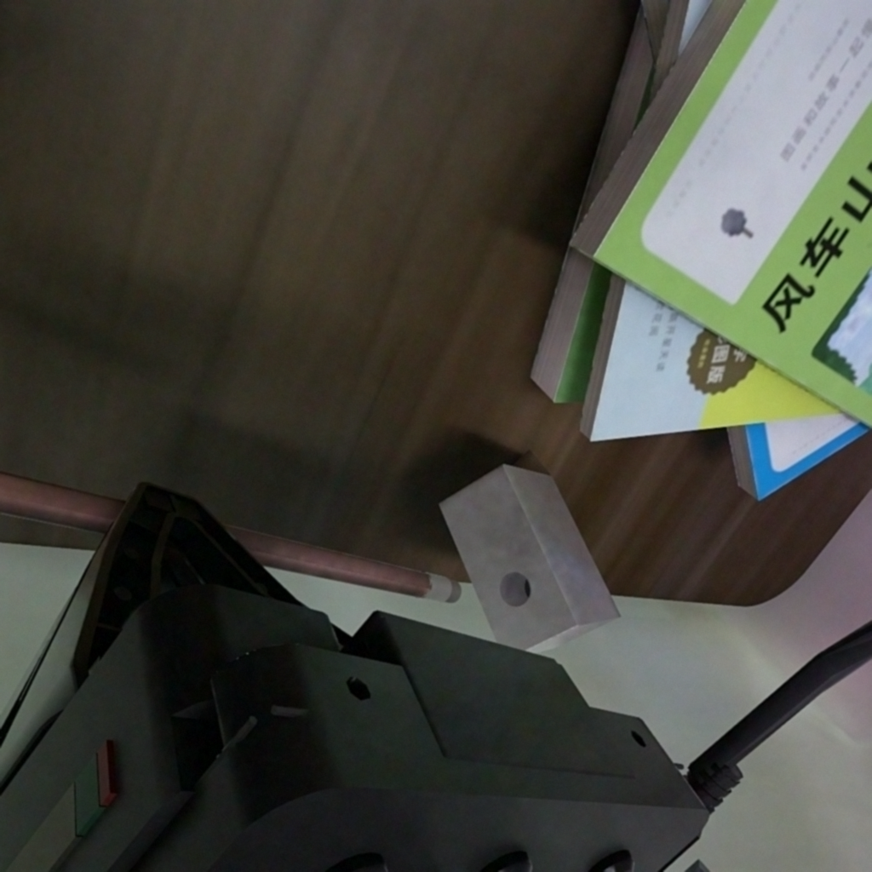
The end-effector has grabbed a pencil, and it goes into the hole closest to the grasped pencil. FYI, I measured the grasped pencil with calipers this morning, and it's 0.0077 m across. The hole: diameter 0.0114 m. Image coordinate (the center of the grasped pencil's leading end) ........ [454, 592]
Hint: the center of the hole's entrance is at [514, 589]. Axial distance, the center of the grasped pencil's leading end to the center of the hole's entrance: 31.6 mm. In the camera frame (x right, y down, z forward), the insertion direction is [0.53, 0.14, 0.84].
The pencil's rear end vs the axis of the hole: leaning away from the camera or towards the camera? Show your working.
If it were straight, the pencil would be seen about 30° from end-on
It's seen about 39° from end-on
Its rear end leans 39 - 30 = 9° away from the camera, so its leading end points towards the camera
Final answer: away
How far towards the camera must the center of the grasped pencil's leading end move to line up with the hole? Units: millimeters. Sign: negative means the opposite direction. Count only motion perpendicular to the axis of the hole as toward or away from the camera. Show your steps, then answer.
Leading end at [454, 592], hole at [514, 589]
Gap along the axis ≈ 31.6 mm
Pushed straight in, it lands at [501, 588]
Its miss has a component of 13.8 px away from the camera
Scale that way ≈ 2.66 px/mm
Offset = 13.8 / 2.66 = 5.2 mm
Final answer: 5.2
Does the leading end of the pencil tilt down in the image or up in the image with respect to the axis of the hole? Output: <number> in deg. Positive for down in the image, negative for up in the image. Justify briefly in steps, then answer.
Leading end at [454, 592]
50 mm back along its center line: [332, 565]
If it were straight, that would be at [351, 599]
The difference has a component of 36.7 px up in the image
At about 4.07 px/mm, that's 36.7 / 4.07 = 9.0 mm
Its rear end leans asin(9.0 / 50) = 10° that way, so its leading end points down in the image
Final answer: 10
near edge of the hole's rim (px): [530, 588]
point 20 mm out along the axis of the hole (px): [487, 591]
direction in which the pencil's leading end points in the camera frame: [0.64, 0.29, 0.71]
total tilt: 13 degrees
